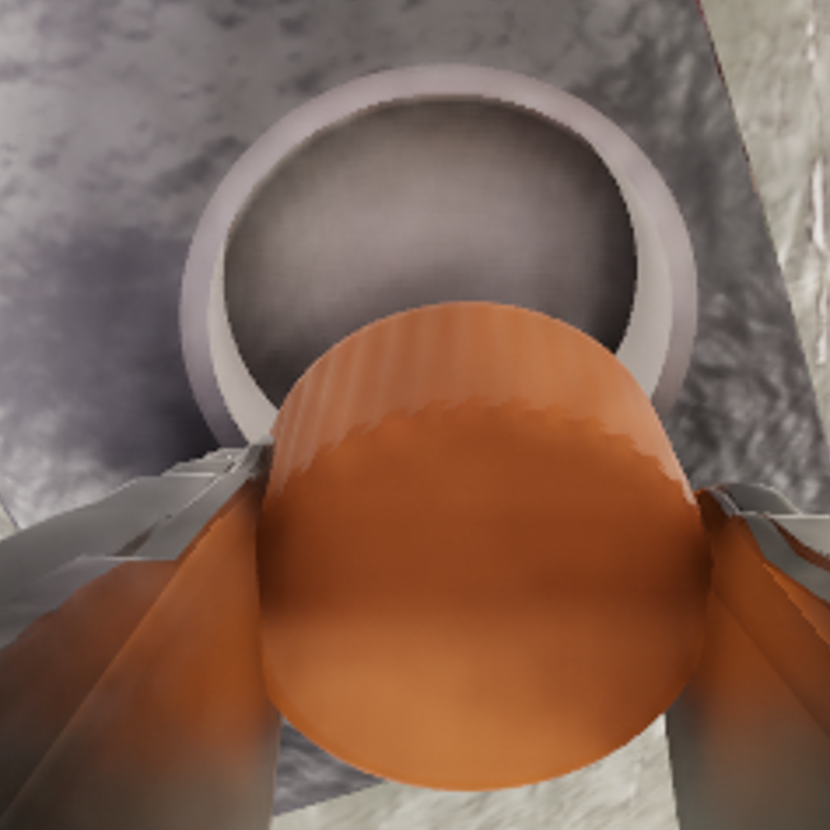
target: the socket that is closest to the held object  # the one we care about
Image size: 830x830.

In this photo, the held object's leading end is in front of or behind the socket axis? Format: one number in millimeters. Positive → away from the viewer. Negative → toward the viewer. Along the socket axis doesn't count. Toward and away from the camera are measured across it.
11.6
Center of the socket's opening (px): (444, 328)
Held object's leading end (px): (466, 496)
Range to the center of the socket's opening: 7.1 cm
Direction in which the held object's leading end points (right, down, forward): [-0.10, -0.29, 0.95]
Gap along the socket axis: 2.0 mm
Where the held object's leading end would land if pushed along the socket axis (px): (463, 482)
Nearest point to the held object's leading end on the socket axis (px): (446, 339)
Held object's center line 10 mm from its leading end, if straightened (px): (485, 576)
